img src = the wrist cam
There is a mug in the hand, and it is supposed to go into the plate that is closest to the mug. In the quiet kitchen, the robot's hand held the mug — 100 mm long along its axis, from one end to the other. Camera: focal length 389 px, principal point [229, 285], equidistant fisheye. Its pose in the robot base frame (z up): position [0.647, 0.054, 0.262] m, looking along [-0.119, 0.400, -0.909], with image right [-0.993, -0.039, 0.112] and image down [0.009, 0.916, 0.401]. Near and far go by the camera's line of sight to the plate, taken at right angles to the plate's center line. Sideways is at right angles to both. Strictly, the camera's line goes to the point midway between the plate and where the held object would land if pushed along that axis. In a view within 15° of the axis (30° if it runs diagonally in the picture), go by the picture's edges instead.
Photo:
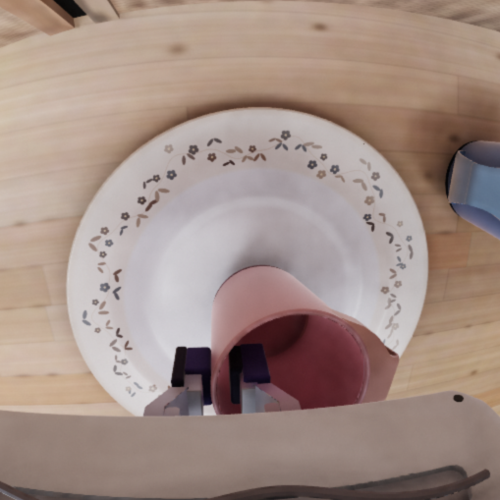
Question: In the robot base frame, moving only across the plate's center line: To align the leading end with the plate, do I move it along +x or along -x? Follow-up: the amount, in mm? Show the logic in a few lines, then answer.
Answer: Move right ≈ 0.6 mm, along [-0.92, -0.39, 0.00]
Move to the far side ≈ 2.9 mm, along [-0.39, 0.92, 0.00]
x: 0.6 × -0.92 + 2.9 × -0.39 = -1.7 mm
Answer: -x, 1.7 mm

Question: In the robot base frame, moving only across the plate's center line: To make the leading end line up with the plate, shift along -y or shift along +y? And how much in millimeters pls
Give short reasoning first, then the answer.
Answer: Move right ≈ 0.6 mm, along [-0.92, -0.39, 0.00]
Move to the far side ≈ 2.9 mm, along [-0.39, 0.92, 0.00]
y: 0.6 × -0.39 + 2.9 × 0.92 = 2.4 mm
Answer: +y, 2.4 mm

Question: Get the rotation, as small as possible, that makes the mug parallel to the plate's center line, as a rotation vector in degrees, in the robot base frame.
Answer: [-7, -2, 0]

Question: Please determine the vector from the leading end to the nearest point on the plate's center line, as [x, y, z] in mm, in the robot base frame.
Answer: [-1.7, 2.4, 0.0]

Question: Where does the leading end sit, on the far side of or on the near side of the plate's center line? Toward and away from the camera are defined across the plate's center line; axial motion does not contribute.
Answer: Near side

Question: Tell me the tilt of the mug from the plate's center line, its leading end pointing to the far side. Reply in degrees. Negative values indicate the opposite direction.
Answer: 8

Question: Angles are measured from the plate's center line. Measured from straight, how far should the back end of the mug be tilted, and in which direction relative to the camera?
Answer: 8°, away from the camera
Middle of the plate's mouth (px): [260, 310]
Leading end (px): [259, 311]
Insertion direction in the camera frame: [-0.11, -0.40, 0.91]
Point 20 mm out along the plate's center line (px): [265, 324]
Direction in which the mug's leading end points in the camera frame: [-0.08, -0.28, 0.96]
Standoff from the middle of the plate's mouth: 6.4 mm
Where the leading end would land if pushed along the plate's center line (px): [258, 307]
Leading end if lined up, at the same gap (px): [262, 314]
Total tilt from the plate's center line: 8 degrees
